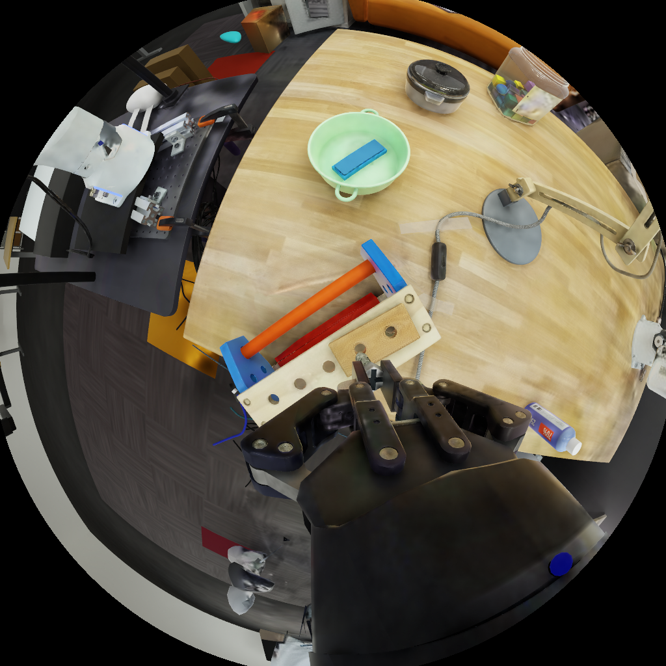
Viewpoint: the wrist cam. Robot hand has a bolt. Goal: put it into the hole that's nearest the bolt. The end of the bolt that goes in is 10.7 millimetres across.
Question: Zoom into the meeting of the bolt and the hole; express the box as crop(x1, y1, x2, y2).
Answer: crop(310, 310, 410, 410)
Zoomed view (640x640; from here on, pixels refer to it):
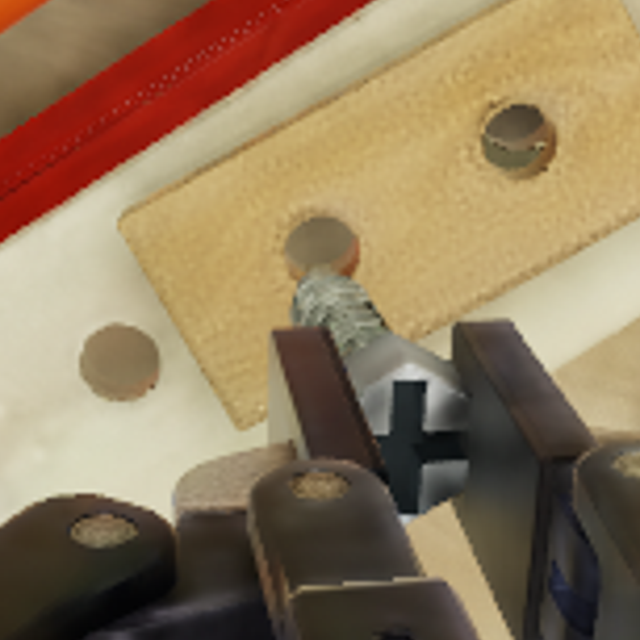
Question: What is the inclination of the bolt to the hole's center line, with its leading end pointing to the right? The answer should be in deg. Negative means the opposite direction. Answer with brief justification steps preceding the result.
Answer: Leading end at x=319, y=291
50 mm back along its center line: x=403, y=444
If it were straight, that would be at x=333, y=408
The difference has a component of 72.3 px to the right
At about 9.24 px/mm, that's 72.3 / 9.24 = 7.8 mm
Its tail end leans asin(7.8 / 50) = 9° that way, so its leading end points to the left
So: -9
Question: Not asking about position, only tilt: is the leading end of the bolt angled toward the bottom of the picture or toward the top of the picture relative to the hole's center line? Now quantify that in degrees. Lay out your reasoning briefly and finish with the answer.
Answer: Leading end at x=319, y=291
50 mm back along its center line: x=403, y=444
If it were straight, that would be at x=333, y=408
The difference has a component of 37.9 px toward the bottom of the picture
At about 8.72 px/mm, that's 37.9 / 8.72 = 4.3 mm
Its tail end leans asin(4.3 / 50) = 5° that way, so its leading end points toward the top of the picture
So: up, 5°
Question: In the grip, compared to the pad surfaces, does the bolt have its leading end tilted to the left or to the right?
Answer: left
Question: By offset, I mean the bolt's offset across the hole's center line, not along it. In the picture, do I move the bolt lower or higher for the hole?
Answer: Move it lower in the picture.
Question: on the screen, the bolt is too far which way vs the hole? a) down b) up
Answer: b
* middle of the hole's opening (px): x=321, y=253
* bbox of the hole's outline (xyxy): [284, 216, 359, 289]
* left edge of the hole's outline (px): x=284, y=252
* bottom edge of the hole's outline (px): x=321, y=289
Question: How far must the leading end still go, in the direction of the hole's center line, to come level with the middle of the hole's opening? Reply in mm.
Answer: Hard to tell from nearly end-on: about 24 to 50 mm. A side view would help.
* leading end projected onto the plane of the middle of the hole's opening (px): x=313, y=237
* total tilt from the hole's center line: 10°
